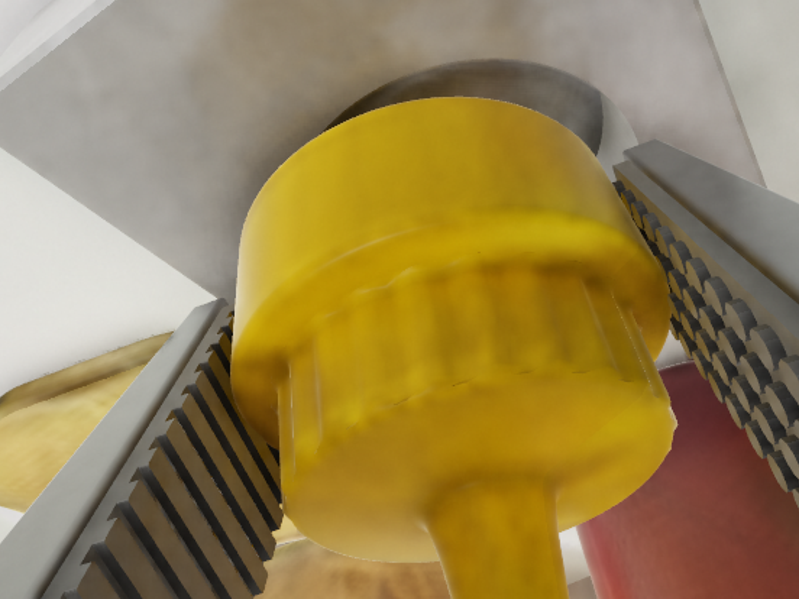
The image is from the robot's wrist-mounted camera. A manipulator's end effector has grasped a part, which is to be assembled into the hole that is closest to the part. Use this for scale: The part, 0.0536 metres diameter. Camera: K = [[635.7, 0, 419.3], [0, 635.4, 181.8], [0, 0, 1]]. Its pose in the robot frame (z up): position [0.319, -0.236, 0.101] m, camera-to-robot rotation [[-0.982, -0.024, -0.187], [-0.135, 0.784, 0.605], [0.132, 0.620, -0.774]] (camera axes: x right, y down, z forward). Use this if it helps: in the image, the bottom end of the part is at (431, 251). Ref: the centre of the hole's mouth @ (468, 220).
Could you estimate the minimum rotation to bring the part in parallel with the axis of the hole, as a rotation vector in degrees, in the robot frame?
[2, 2, 0]
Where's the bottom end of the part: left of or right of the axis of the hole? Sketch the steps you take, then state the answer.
Leading end at (431, 251), hole at (468, 220)
Gap along the axis ≈ 5.1 mm
Pushed straight in, it lands at (426, 227)
Its miss has a component of 42.8 px left
Scale that way ≈ 6.6 px/mm
Offset = 42.8 / 6.6 = 6.5 mm
Answer: left
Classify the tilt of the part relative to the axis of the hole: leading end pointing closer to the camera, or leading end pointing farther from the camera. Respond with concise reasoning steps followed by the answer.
If it were straight, the part would be seen about 46° from end-on
It's seen about 48° from end-on
Its back end leans 48 - 46 = 2° farther from the camera, so its leading end points closer to the camera
Answer: closer
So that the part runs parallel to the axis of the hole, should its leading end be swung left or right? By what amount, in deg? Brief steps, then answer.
Leading end at (431, 251)
30 mm back along its center line: (477, 449)
If it were straight, that would be at (471, 445)
The difference has a component of 4.9 px right
At about 9.13 px/mm, that's 4.9 / 9.13 = 0.5 mm
Its back end leans asin(0.5 / 30) = 1° that way, so its leading end points left
Answer: right, 1 degree
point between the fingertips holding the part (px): (445, 297)
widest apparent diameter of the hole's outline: 363 px
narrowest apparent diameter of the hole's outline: 266 px
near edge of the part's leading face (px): (389, 102)
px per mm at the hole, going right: 6.6
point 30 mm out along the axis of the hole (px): (518, 393)
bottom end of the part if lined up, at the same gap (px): (475, 243)
